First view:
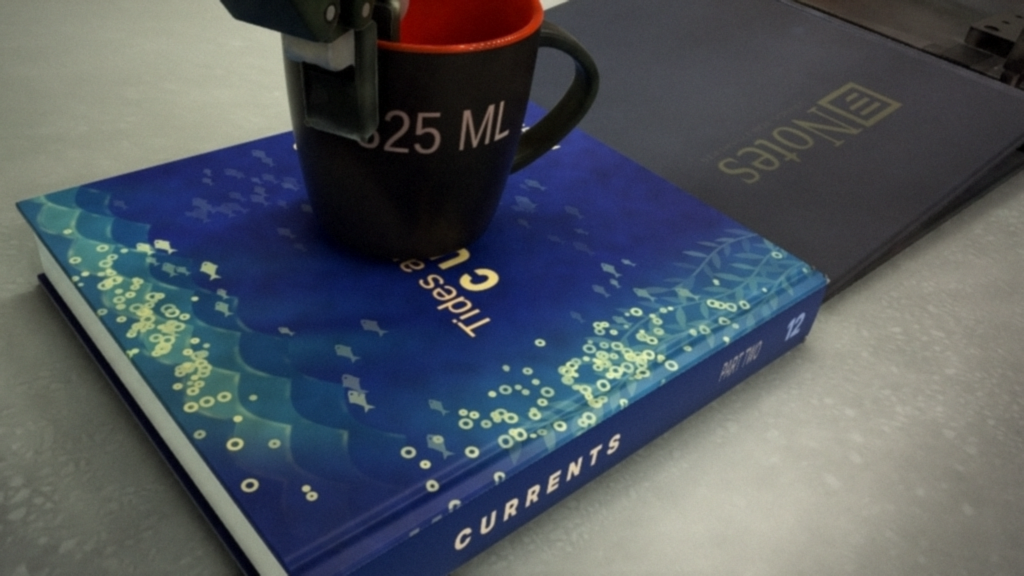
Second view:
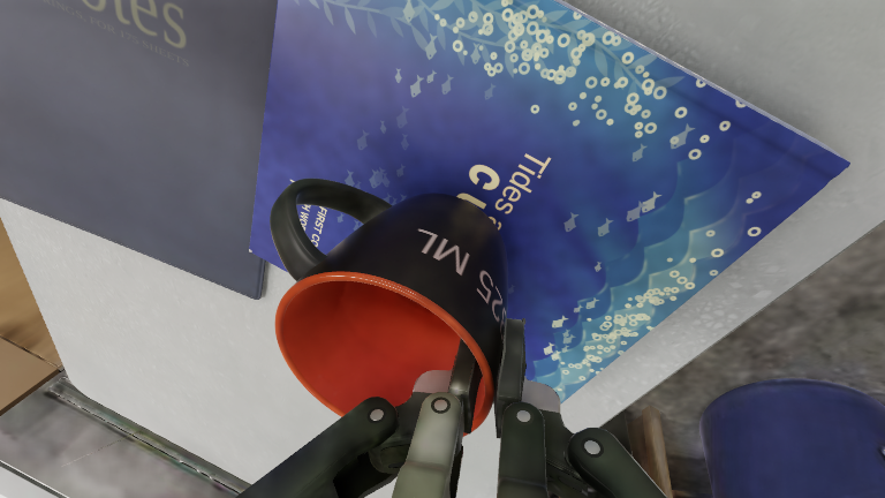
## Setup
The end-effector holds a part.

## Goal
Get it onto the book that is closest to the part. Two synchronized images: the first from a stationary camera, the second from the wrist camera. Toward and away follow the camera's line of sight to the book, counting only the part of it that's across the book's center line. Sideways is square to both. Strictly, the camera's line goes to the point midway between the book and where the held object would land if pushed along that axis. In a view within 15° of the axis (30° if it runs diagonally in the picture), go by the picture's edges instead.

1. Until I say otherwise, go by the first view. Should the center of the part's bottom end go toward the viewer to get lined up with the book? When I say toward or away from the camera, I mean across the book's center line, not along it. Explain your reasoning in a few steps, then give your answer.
The first view: leading end at (403, 207), book at (432, 239)
The second view: leading end at (442, 251), book at (458, 222)
Let g be the gap along the axis, d the offset away from the first view's camera, and s the offset to the right in the first view
s ≈ -11.6 mm
In the first view it looks 12.0 mm out along the axis: 0.82 g + 0.57 d + 0.01 s = 12.0
In the second view it looks 0.1 mm across the axis (right is positive): -0.61 d - 0.79 s = 0.1
Solving: g = 4.4 mm, d = 14.9 mm
Answer: yes
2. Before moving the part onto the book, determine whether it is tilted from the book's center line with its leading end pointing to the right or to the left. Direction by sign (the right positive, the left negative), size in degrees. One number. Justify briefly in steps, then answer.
Leading end at (403, 207)
50 mm back along its center line: (409, 91)
If it were straight, that would be at (407, 90)
The difference has a component of 1.7 px to the right
At about 2.78 px/mm, that's 1.7 / 2.78 = 0.6 mm
Its back end leans asin(0.6 / 50) = 1° that way, so its leading end points to the left
Answer: -1
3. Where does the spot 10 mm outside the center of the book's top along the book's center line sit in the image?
(433, 218)
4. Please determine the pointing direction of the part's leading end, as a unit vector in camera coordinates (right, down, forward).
[-0.11, 0.79, 0.61]
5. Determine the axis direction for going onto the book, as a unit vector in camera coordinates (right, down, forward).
[-0.10, 0.79, 0.60]
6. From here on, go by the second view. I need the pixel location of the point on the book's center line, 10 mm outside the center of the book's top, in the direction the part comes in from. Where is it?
(453, 231)
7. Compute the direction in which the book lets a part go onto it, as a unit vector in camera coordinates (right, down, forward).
[0.29, -0.53, 0.79]
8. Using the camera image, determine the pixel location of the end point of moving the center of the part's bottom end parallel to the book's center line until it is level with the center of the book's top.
(445, 247)
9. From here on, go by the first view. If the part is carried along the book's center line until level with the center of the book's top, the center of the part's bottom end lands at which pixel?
(403, 217)
